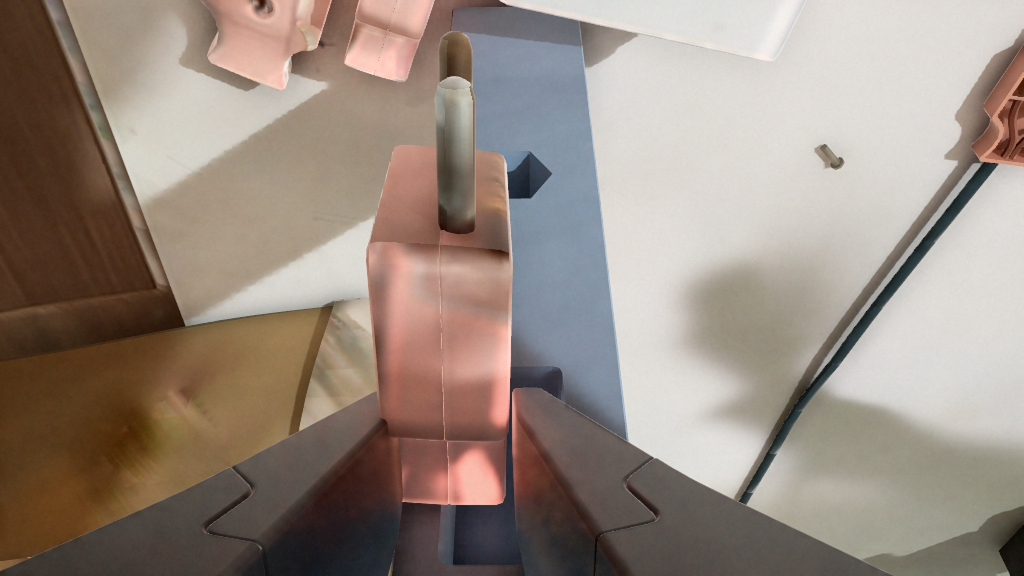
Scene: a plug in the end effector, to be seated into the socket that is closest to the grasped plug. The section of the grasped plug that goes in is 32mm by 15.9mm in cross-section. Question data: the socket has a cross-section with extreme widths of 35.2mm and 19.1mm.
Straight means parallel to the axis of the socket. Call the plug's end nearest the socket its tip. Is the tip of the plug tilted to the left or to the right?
The tip is tilted to the left.
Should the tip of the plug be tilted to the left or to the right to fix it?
The tip should be tilted to the right.
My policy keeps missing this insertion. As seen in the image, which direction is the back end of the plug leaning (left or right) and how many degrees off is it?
Right, 4 degrees
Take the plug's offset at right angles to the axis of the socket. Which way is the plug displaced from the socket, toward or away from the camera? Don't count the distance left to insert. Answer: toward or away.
toward
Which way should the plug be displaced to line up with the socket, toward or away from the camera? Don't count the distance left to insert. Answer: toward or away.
away
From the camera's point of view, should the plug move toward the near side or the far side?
Toward the far side.
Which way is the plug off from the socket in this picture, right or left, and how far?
Left, 8.1 mm
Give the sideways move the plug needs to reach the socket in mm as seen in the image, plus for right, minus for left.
+8.1 mm
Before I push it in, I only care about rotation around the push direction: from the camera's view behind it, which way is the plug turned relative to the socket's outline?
Counterclockwise
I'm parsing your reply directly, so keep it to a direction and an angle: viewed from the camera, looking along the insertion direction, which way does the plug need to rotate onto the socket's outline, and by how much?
clockwise 2°
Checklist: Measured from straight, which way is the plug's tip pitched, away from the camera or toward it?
The tip is pitched 15° toward the camera.
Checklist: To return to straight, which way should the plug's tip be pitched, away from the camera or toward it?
The tip should be pitched 15° away from the camera.
